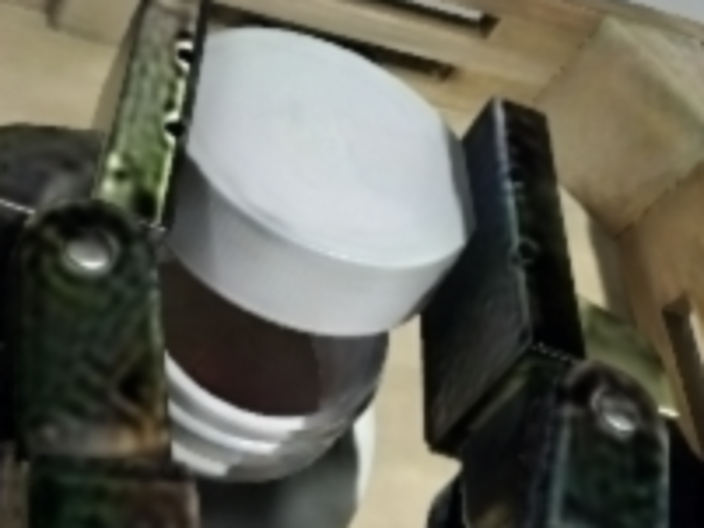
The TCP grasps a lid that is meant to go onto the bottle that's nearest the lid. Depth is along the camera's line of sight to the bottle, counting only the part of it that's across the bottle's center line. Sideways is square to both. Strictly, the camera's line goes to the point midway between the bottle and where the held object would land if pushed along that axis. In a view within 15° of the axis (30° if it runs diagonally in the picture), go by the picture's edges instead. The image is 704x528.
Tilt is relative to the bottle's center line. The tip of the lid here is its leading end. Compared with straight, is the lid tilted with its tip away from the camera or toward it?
It's tilted with its tip toward the camera.
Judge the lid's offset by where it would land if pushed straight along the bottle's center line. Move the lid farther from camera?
No
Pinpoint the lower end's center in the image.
(289, 204)
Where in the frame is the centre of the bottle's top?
(263, 294)
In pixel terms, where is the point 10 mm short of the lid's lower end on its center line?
(322, 144)
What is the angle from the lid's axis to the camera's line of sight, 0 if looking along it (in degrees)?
52
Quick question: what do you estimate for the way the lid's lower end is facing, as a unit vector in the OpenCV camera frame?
[-0.38, 0.76, 0.54]
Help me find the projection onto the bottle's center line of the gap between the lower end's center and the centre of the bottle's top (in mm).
11.1
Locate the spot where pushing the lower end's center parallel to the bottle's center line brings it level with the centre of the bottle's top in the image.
(254, 251)
